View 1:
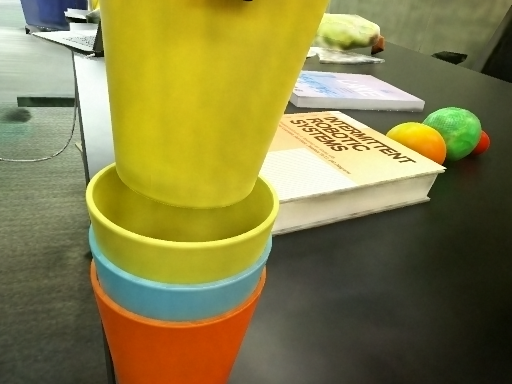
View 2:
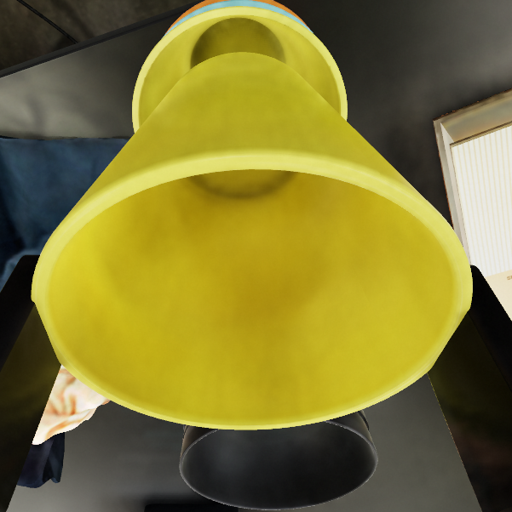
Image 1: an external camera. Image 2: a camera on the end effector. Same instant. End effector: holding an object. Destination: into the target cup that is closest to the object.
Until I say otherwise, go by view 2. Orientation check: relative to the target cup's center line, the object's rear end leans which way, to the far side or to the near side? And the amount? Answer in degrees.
Far side, 4°

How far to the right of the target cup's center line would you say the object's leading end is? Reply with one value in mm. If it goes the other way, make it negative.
0.5

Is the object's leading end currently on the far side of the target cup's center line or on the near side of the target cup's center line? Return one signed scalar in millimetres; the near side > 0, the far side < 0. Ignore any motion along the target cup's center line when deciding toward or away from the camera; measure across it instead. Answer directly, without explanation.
0.4

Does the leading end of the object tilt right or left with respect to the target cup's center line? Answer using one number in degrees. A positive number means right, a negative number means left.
0
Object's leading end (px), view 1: (186, 175)
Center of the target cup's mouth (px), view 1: (186, 189)
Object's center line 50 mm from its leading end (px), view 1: (205, 51)
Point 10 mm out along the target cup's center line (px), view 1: (188, 168)
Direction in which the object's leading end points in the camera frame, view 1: [-0.21, 0.87, 0.46]
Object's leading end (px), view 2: (240, 132)
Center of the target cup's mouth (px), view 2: (239, 126)
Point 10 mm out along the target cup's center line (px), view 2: (239, 137)
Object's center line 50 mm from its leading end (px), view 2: (243, 222)
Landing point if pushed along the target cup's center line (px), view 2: (240, 125)
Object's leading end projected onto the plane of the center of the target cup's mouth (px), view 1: (185, 189)

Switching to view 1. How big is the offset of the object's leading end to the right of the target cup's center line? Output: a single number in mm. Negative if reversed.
-0.4
